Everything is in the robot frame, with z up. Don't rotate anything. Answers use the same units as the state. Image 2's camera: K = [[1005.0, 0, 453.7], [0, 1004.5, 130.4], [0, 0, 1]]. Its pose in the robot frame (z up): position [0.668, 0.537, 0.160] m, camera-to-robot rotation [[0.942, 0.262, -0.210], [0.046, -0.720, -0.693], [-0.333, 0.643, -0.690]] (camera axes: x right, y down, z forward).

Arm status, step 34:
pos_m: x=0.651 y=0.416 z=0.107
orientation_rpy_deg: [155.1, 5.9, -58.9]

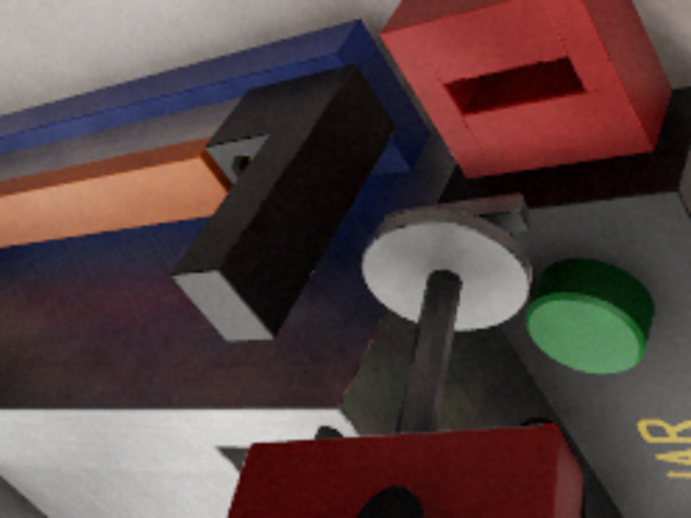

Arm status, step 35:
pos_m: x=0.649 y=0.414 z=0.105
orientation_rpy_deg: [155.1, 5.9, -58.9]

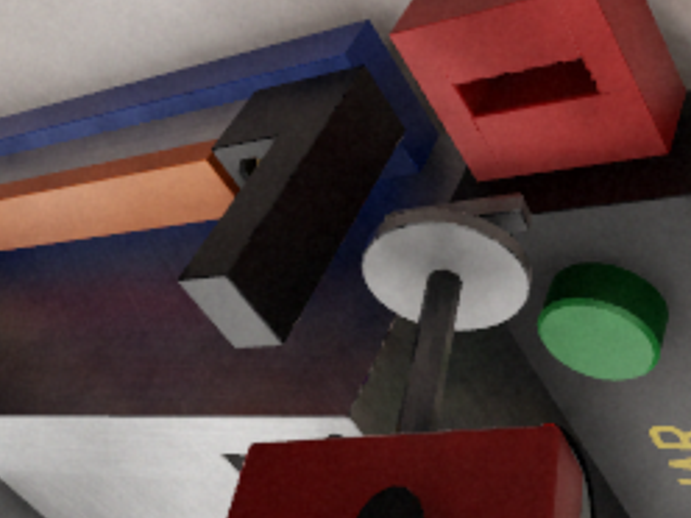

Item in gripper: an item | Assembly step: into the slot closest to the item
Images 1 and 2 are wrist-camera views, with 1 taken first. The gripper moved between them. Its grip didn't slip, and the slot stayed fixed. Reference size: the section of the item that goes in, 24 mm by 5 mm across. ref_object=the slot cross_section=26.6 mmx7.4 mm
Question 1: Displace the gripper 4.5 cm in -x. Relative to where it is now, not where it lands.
x=-0.045 y=0.000 z=0.000
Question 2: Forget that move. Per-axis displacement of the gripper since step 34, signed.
x=-0.002 y=-0.002 z=-0.002
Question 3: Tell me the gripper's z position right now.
0.105 m
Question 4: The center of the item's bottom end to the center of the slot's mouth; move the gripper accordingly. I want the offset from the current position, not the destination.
x=0.002 y=0.000 z=-0.032
